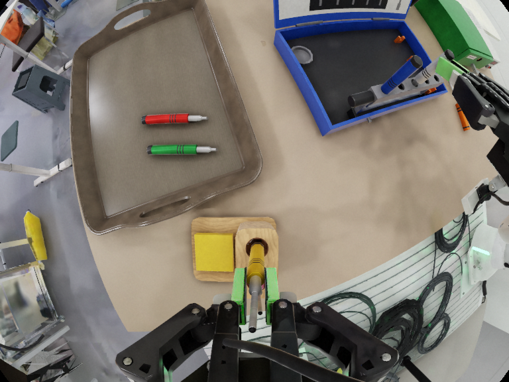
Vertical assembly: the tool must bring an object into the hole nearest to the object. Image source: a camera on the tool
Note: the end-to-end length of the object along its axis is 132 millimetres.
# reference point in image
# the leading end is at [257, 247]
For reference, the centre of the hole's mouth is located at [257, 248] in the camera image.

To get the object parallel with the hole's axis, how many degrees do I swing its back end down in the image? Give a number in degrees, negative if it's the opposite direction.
-4
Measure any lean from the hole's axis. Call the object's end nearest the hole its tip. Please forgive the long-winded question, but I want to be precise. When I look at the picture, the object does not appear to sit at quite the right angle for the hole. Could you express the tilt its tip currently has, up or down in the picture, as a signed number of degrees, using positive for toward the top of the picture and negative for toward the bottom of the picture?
+4°
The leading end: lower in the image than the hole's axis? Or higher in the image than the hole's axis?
Higher
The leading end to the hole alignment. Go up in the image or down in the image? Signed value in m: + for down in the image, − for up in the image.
+0.0019
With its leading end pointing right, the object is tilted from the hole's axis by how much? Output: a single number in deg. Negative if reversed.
+3
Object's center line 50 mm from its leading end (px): [256, 266]
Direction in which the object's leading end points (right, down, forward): [0.03, -0.06, 1.00]
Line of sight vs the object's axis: 18°
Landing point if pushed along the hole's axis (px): [257, 246]
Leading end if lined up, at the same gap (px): [257, 249]
